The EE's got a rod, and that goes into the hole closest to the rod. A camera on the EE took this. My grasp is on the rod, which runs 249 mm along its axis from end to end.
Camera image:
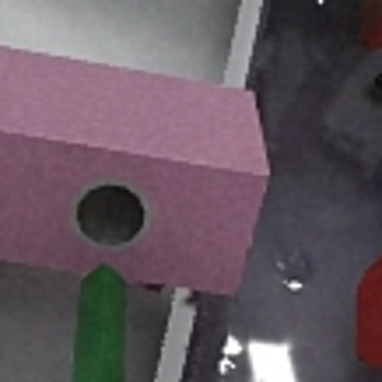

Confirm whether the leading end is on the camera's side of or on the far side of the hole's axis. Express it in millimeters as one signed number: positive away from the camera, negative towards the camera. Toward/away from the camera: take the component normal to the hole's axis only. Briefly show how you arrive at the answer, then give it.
Leading end at (105, 270), hole at (110, 215)
Gap along the axis ≈ 16.0 mm
Pushed straight in, it lands at (107, 228)
Its miss has a component of 13.4 px away from the camera
Scale that way ≈ 4.41 px/mm
Offset = 13.4 / 4.41 = 3.0 mm
=> +3.0

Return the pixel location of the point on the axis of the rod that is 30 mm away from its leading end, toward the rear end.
(98, 360)

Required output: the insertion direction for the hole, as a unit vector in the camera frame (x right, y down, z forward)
[-0.03, -0.56, 0.83]

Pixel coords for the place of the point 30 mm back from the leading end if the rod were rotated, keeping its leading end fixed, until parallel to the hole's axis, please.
(100, 362)

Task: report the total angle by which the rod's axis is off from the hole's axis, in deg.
1 deg
